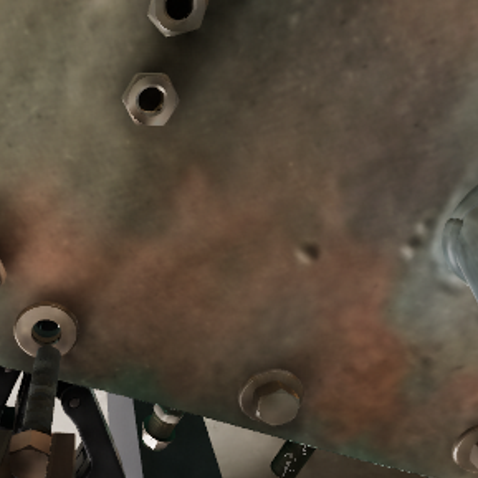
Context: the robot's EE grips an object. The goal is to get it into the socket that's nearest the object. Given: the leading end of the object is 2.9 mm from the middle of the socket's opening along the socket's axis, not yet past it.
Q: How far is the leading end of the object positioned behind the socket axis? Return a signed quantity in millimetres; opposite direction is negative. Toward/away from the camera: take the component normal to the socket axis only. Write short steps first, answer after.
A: Leading end at (48, 353), socket at (46, 332)
Gap along the axis ≈ 2.9 mm
Pushed straight in, it lands at (49, 349)
Its miss has a component of 15.8 px away from the viewer
Scale that way ≈ 2.36 px/mm
Offset = 15.8 / 2.36 = 6.7 mm
Answer: 6.7
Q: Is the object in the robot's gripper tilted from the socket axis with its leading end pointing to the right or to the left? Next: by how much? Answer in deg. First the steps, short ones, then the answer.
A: Leading end at (48, 353)
30 mm back along its center line: (38, 419)
If it were straight, that would be at (42, 408)
The difference has a component of 2.1 px to the left
At about 3.23 px/mm, that's 2.1 / 3.23 = 0.7 mm
Its tail end leans asin(0.7 / 30) = 1° that way, so its leading end points to the right
Answer: 1° right
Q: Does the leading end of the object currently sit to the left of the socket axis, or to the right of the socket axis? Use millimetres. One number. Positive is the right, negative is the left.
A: 1.9
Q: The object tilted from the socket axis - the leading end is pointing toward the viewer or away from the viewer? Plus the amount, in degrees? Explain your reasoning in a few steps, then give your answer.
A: Leading end at (48, 353)
30 mm back along its center line: (38, 419)
If it were straight, that would be at (42, 408)
The difference has a component of 13.1 px away from the viewer
At about 2.61 px/mm, that's 13.1 / 2.61 = 5.0 mm
Its tail end leans asin(5.0 / 30) = 10° that way, so its leading end points toward the viewer
Answer: 10° toward
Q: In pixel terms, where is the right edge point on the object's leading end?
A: (61, 355)
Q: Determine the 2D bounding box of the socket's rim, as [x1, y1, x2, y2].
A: [31, 319, 61, 345]
